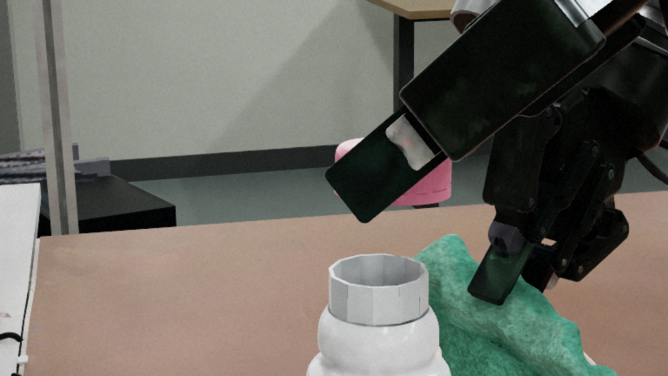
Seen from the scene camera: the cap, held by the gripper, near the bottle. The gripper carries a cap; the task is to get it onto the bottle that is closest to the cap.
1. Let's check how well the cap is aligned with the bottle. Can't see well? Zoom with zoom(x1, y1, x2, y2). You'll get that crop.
zoom(270, 160, 460, 350)
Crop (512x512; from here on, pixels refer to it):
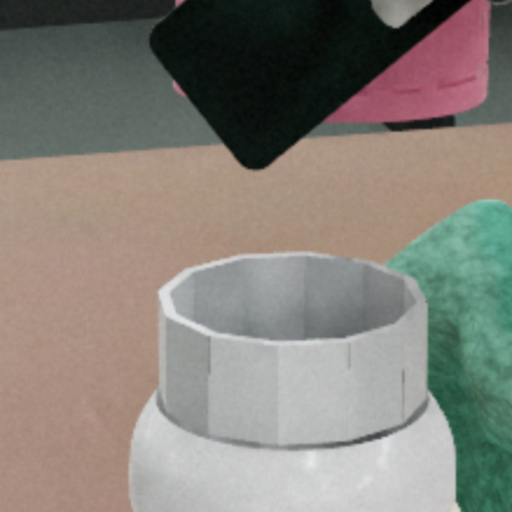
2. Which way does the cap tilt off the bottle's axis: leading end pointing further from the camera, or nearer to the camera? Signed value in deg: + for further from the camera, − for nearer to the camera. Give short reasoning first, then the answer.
Leading end at (329, 87)
10 mm back along its center line: (332, 10)
If it were straight, that would be at (329, 11)
The difference has a component of 1.5 px further from the camera
At about 2.05 px/mm, that's 1.5 / 2.05 = 0.7 mm
Its tail end leans asin(0.7 / 10) = 4° that way, so its leading end points nearer to the camera
Answer: -4
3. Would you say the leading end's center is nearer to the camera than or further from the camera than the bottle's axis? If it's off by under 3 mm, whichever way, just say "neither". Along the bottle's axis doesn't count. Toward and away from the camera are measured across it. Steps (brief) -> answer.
Leading end at (329, 87), bottle at (292, 296)
Gap along the axis ≈ 25.4 mm
Pushed straight on, it lands at (328, 274)
Its miss has a component of 22.1 px further from the camera
Scale that way ≈ 2.69 px/mm
Offset = 22.1 / 2.69 = 8.2 mm
Answer: further
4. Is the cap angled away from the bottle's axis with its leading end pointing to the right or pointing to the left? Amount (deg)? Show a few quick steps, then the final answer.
Leading end at (329, 87)
10 mm back along its center line: (332, 10)
If it were straight, that would be at (329, 11)
The difference has a component of 2.5 px to the right
At about 7.87 px/mm, that's 2.5 / 7.87 = 0.3 mm
Its tail end leans asin(0.3 / 10) = 2° that way, so its leading end points to the left
Answer: left, 2°
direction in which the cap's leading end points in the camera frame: [-0.02, 0.98, 0.21]
